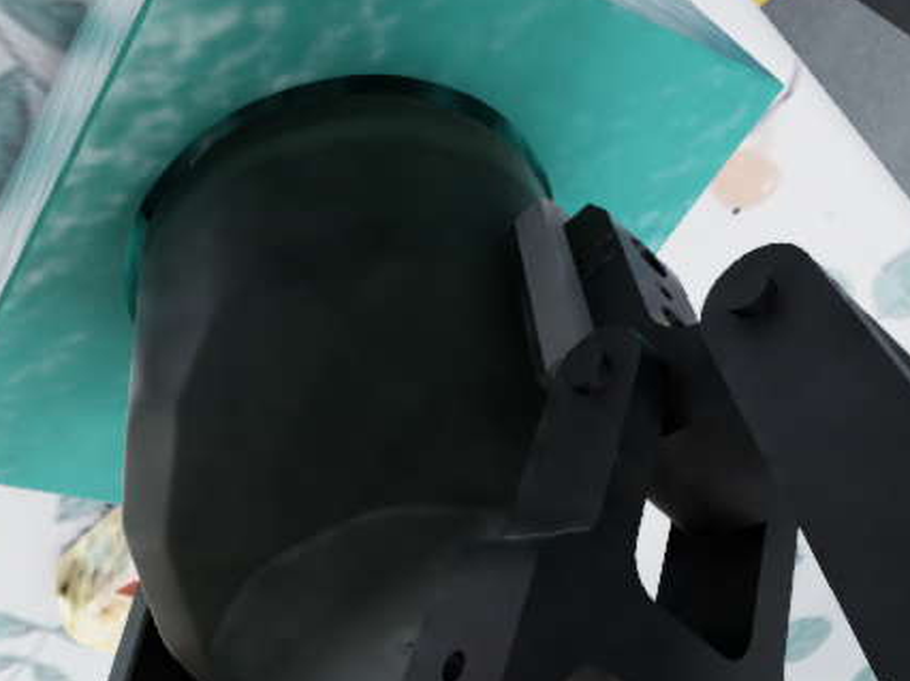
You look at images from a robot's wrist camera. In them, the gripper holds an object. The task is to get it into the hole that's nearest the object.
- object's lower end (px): (354, 278)
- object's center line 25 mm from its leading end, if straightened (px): (383, 383)
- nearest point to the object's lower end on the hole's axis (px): (353, 280)
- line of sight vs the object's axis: 39°
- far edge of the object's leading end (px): (393, 426)
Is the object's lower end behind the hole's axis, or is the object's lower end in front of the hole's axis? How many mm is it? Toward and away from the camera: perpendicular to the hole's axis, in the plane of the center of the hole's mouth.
0 mm
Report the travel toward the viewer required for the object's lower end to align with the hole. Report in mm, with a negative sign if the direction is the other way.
0
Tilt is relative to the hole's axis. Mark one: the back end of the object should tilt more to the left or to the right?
right
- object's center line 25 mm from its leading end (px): (369, 379)
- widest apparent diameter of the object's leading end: 422 px
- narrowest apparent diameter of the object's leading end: 334 px
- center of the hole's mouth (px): (348, 263)
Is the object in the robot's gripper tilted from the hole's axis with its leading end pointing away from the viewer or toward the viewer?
away
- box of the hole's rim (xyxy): [124, 74, 554, 419]
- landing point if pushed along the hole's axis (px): (349, 262)
